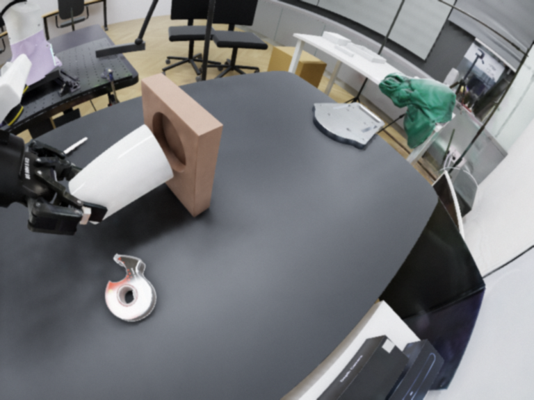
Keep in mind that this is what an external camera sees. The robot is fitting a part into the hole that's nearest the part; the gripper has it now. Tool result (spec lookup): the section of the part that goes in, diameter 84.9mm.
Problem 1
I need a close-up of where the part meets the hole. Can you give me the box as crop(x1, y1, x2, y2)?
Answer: crop(50, 50, 220, 220)
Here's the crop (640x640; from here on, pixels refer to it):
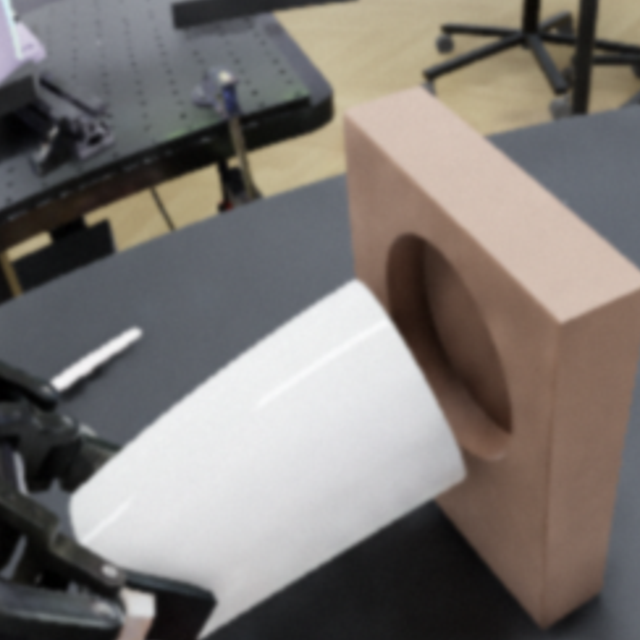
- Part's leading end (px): (408, 380)
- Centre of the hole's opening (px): (443, 349)
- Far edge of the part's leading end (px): (396, 384)
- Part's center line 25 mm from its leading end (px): (350, 415)
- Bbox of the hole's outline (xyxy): [386, 232, 512, 460]
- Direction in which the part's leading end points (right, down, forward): [0.74, -0.55, 0.39]
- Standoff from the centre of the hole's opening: 8 mm
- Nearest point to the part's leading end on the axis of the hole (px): (423, 360)
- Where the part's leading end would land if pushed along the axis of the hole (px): (427, 370)
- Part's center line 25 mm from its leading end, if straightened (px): (349, 410)
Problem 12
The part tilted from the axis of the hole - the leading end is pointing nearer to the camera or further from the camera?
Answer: Nearer
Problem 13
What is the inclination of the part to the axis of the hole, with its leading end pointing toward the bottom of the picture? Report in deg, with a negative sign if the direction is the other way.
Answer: -5
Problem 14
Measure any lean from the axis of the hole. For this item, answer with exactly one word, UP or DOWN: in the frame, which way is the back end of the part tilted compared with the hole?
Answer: DOWN
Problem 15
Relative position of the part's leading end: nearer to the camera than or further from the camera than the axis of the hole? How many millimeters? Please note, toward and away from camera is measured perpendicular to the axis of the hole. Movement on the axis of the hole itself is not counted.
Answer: Can't tell exactly from this view: somewhere between 21 mm further and 32 mm further. I'd look again from closer, or from another side.
